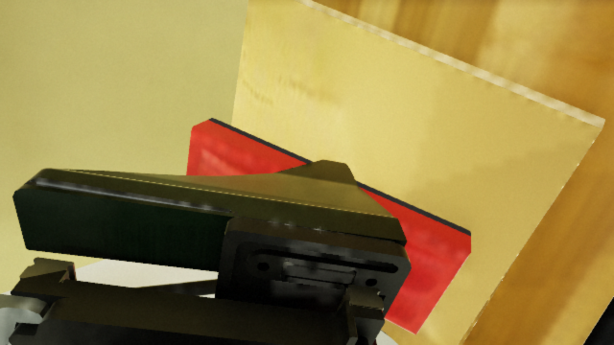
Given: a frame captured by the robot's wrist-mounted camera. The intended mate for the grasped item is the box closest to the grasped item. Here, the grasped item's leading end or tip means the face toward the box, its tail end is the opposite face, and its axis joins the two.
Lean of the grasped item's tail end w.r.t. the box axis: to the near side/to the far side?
near side
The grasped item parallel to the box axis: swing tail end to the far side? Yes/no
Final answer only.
yes
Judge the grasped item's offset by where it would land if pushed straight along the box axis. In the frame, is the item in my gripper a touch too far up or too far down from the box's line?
down
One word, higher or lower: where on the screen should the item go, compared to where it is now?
higher
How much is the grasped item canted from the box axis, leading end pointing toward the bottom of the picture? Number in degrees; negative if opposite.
-18
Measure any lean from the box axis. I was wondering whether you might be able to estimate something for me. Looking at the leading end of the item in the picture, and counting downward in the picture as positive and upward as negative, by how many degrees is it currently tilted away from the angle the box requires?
-18°
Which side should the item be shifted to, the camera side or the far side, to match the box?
The far side, 11.5 mm.
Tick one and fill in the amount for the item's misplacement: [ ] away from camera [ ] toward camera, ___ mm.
Toward camera, 11.5 mm
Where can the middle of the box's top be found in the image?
(334, 161)
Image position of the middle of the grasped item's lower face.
(318, 209)
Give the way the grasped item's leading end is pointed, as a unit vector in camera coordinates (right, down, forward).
[0.38, -0.40, 0.83]
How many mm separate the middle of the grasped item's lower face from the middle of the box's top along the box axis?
41.9 mm
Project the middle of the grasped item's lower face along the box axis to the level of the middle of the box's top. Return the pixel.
(359, 193)
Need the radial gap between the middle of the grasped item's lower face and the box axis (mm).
27.0
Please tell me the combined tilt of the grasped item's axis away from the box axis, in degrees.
21
